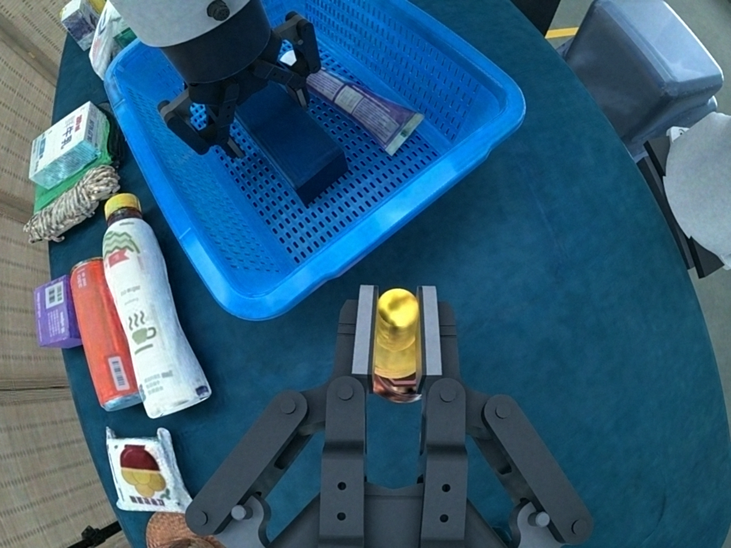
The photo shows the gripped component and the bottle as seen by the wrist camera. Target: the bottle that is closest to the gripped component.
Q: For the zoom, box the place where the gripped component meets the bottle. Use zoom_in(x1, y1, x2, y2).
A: zoom_in(330, 260, 470, 400)
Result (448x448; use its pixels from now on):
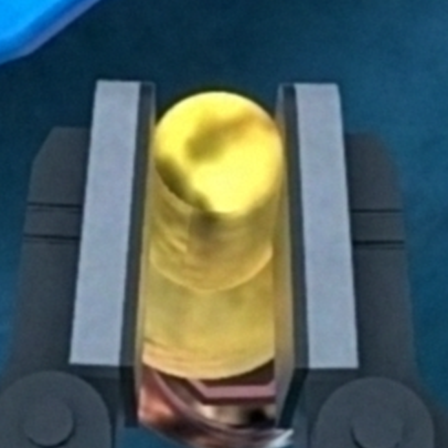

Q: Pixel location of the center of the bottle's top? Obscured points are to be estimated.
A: x=238, y=319

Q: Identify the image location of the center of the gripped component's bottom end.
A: x=204, y=267

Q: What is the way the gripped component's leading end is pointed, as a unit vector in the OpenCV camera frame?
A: [0.03, 0.48, 0.88]

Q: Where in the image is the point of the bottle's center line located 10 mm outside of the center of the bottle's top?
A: x=240, y=322

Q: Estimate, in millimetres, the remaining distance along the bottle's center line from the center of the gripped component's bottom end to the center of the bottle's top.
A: Unclear from nearly end-on: about 2 to 22 mm. A side view would help.

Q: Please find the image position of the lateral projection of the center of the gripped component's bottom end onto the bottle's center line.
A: x=239, y=321

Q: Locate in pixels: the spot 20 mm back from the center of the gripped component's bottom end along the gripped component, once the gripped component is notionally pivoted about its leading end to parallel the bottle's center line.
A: x=204, y=268

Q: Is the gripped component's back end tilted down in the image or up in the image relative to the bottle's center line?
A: Up

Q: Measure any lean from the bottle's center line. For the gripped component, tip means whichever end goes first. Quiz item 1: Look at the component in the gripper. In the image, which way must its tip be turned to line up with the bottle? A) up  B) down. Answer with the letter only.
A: A

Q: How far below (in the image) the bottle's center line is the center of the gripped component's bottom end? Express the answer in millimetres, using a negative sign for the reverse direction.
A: -8.2

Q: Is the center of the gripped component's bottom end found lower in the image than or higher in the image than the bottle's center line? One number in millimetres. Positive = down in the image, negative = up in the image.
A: -8.2

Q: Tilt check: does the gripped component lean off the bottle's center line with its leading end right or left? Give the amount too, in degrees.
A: 2° left

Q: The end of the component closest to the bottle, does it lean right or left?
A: It leans left.
